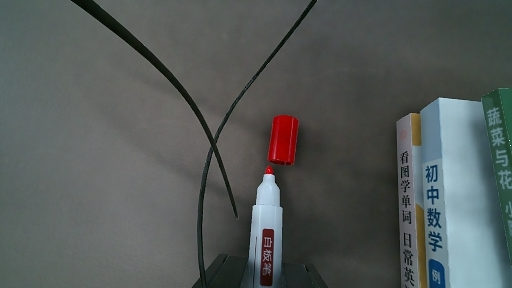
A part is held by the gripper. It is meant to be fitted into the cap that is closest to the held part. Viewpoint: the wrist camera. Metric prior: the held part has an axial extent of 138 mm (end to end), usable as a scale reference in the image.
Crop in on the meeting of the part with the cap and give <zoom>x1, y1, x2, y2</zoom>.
<zoom>210, 110, 310, 210</zoom>
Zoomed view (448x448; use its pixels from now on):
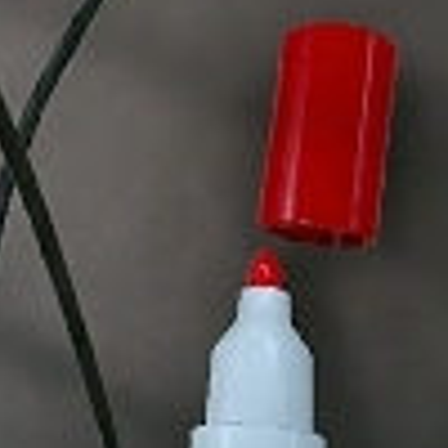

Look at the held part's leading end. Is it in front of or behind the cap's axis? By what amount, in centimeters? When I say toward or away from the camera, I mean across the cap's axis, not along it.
Hard to tell from this view: somewhere between 0.90 cm in front and 0.70 cm behind. A closer look or another angle would help.

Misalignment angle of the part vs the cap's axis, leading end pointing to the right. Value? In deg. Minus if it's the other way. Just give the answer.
-5

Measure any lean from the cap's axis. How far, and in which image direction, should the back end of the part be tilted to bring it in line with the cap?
5° to the left

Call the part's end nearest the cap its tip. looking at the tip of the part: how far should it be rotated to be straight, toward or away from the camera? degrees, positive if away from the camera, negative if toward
-11°

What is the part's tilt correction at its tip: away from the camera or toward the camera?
The tip needs 11° toward the camera.

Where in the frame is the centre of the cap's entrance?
x=316, y=236

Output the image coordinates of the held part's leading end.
x=266, y=251

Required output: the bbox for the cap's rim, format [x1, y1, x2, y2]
[267, 225, 365, 246]

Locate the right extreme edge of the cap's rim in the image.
x=365, y=243

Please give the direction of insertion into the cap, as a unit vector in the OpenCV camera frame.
[0.15, -0.96, 0.23]

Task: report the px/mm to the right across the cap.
7.2

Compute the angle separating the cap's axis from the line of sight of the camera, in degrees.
81°

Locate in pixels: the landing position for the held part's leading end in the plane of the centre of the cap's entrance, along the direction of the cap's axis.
x=270, y=225

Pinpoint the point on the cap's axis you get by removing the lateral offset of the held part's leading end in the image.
x=312, y=261
